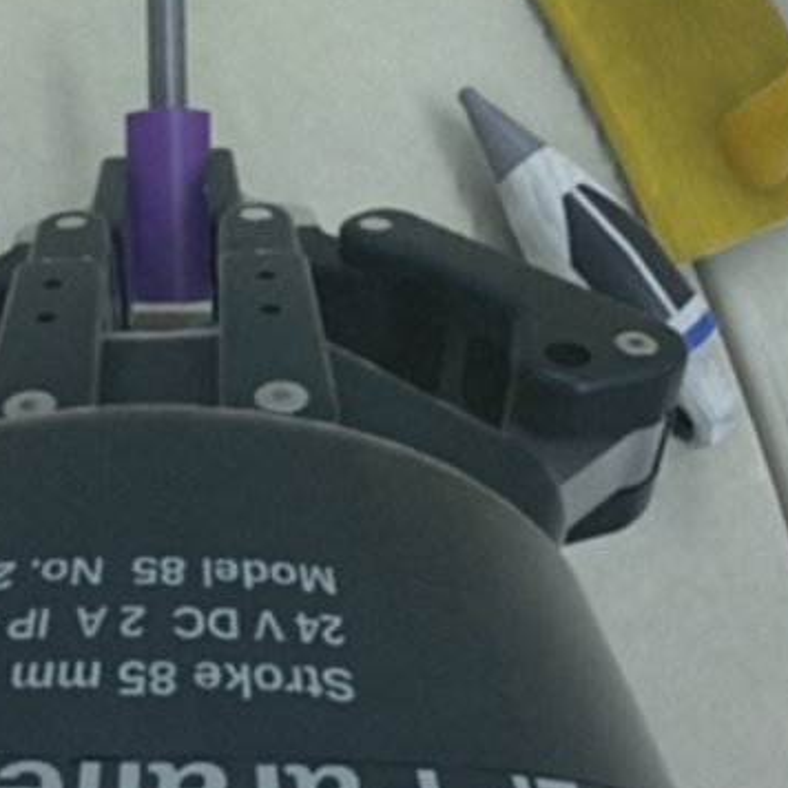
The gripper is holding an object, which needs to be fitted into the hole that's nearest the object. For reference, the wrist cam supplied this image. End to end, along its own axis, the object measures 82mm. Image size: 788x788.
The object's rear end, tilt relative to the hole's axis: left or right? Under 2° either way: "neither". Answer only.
neither
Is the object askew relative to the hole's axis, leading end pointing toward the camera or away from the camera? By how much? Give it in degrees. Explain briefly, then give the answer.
If it were straight, the object would be seen about 76° from end-on
It's seen about 86° from end-on
Its rear end leans 86 - 76 = 10° away from the camera, so its leading end points toward the camera
Answer: 10° toward
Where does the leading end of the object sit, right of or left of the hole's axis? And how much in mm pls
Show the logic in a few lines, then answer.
Leading end at [171, 300], hole at [237, 329]
Gap along the axis ≈ 5.9 mm
Pushed straight in, it lands at [171, 329]
Its miss has a component of 66.2 px left
Scale that way ≈ 4.94 px/mm
Offset = 66.2 / 4.94 = 13.4 mm
Answer: 13.4 mm left
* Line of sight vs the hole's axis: 74°
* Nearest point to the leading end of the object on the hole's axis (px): [238, 301]
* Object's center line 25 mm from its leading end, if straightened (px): [171, 177]
